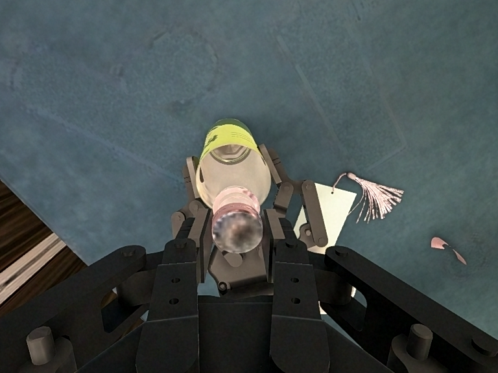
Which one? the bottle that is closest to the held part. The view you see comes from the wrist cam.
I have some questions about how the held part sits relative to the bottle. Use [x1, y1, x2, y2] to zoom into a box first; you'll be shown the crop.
[180, 150, 300, 270]
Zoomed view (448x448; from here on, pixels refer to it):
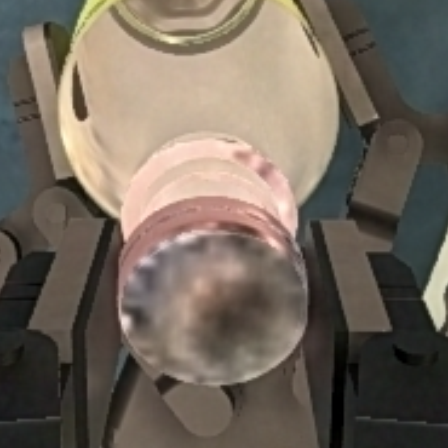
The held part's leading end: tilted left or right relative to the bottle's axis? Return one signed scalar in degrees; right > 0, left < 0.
-0.3
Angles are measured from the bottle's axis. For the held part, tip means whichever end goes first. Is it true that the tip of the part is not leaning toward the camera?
No
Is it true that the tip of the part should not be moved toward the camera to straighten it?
Yes
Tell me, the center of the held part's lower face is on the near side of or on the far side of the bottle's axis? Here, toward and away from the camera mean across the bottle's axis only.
Near side
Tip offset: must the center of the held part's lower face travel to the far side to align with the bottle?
Yes
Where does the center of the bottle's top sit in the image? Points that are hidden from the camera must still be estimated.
(211, 239)
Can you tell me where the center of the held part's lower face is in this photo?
(211, 278)
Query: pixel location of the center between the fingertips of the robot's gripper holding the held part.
(212, 299)
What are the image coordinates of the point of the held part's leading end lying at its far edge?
(208, 357)
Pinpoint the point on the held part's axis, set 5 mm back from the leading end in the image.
(211, 297)
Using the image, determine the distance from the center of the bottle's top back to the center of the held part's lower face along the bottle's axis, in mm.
22.3 mm
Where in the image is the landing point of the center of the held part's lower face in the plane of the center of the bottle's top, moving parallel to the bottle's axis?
(213, 218)
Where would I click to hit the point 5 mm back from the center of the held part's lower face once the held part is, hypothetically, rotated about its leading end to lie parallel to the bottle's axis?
(211, 294)
